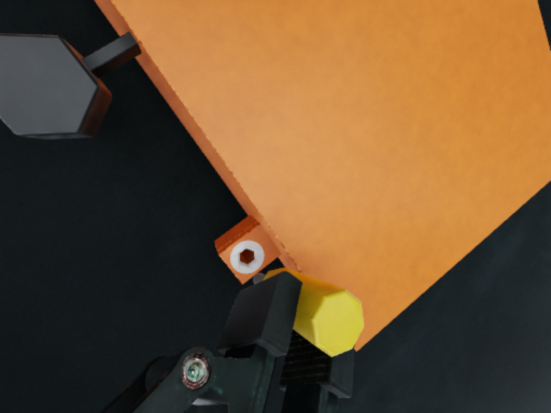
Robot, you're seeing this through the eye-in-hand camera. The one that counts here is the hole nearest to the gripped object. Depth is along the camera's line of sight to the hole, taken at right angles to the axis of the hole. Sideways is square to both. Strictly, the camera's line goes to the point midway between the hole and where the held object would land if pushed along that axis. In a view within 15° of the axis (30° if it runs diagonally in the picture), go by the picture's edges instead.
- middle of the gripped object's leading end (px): (255, 277)
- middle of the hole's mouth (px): (247, 257)
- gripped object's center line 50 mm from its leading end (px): (325, 315)
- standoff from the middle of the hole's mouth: 11.1 mm
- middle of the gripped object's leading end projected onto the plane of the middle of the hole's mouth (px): (249, 267)

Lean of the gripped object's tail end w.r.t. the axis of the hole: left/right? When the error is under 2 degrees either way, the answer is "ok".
right

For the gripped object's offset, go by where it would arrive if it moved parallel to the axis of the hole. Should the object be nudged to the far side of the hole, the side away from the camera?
No

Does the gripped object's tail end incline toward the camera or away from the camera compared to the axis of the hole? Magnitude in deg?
toward, 6 degrees

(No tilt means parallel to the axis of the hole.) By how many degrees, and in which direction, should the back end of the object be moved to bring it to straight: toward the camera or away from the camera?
6°, away from the camera
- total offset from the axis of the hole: 4.9 mm
